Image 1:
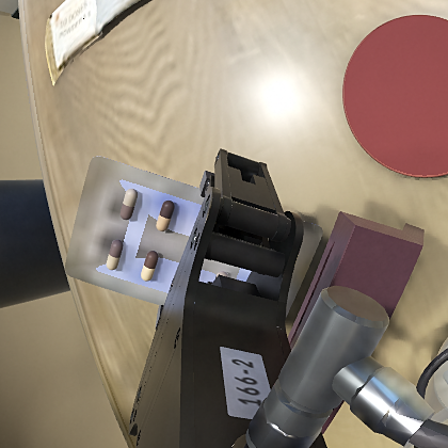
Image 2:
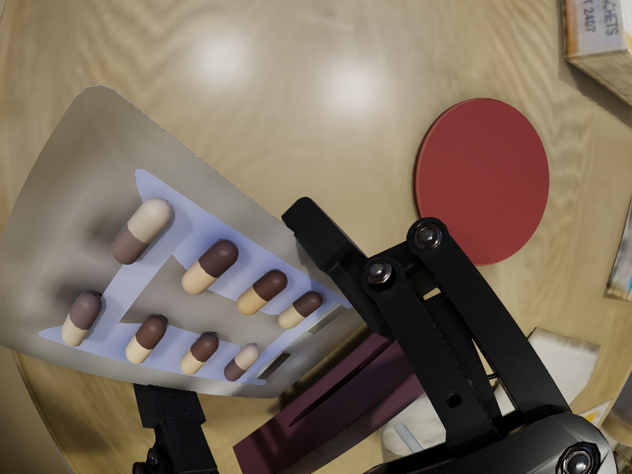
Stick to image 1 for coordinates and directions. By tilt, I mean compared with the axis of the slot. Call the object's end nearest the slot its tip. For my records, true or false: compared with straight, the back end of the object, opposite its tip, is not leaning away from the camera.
True

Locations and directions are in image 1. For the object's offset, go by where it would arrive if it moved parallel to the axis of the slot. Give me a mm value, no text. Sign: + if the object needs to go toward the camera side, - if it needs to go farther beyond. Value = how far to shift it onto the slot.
9.6

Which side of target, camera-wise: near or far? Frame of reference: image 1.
Far.

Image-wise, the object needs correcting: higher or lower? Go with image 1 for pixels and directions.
Lower
